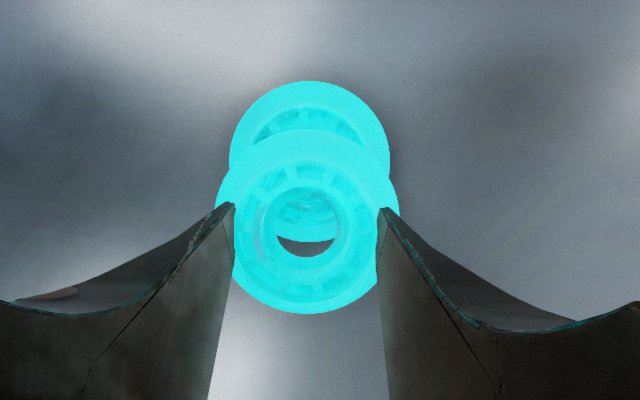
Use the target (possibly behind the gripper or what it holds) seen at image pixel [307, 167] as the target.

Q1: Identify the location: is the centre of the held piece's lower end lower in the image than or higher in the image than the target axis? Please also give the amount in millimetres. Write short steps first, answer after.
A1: Leading end at [306, 222], target at [307, 167]
Gap along the axis ≈ 4.2 mm
Pushed straight on, it lands at [307, 220]
Its miss has a component of 53.1 px toward the bottom of the picture
Scale that way ≈ 2.87 px/mm
Offset = 53.1 / 2.87 = 18.5 mm
So: Lower, 18.5 mm

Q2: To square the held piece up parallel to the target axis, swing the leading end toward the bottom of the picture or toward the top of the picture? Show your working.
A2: Leading end at [306, 222]
20 mm back along its center line: [305, 230]
If it were straight, that would be at [305, 233]
The difference has a component of 3.3 px toward the top of the picture
At about 3.27 px/mm, that's 3.3 / 3.27 = 1.0 mm
Its rear end leans asin(1.0 / 20) = 3° that way, so its leading end points toward the bottom of the picture
So: Up

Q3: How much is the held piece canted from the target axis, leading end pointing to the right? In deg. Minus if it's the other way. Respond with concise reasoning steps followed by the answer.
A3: Leading end at [306, 222]
20 mm back along its center line: [305, 230]
If it were straight, that would be at [305, 233]
The difference has a component of 0.4 px to the right
At about 3.32 px/mm, that's 0.4 / 3.32 = 0.1 mm
Its rear end leans asin(0.1 / 20) = 0° that way
So: 0
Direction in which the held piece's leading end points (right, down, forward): [0.00, -0.08, 1.00]
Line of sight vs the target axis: 4 degrees
